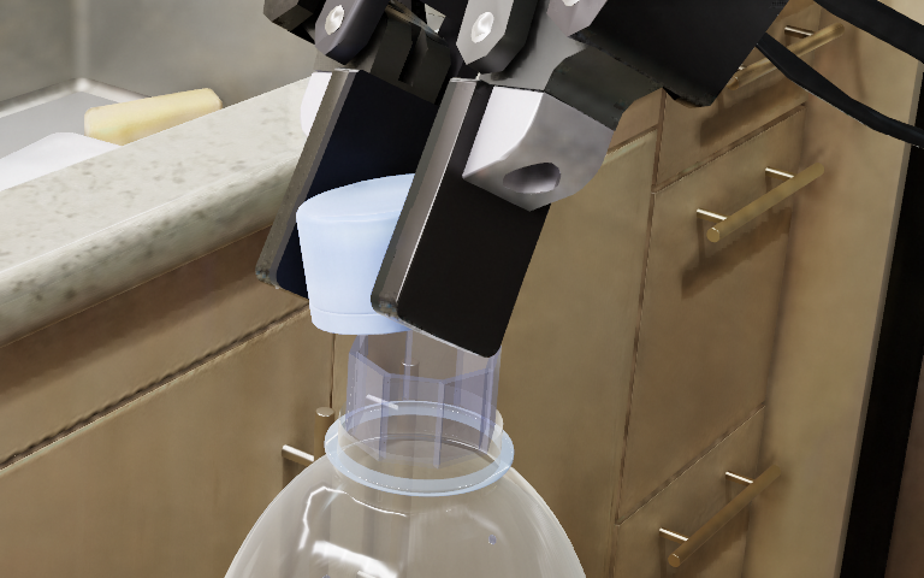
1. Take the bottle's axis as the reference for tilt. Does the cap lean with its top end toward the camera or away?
away

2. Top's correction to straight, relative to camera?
8.9° toward the camera.

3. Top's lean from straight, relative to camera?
8.9° away from the camera.

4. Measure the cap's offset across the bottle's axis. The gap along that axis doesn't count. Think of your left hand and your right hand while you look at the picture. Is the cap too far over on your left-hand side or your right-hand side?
It's too far over on the left-hand side.

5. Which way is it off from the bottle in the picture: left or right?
Left

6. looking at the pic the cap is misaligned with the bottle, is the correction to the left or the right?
to the right

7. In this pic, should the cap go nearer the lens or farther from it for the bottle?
Nearer

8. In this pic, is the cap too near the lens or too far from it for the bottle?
Too far

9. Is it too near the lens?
No

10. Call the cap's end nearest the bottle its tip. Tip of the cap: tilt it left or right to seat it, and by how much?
Left by 12.5°
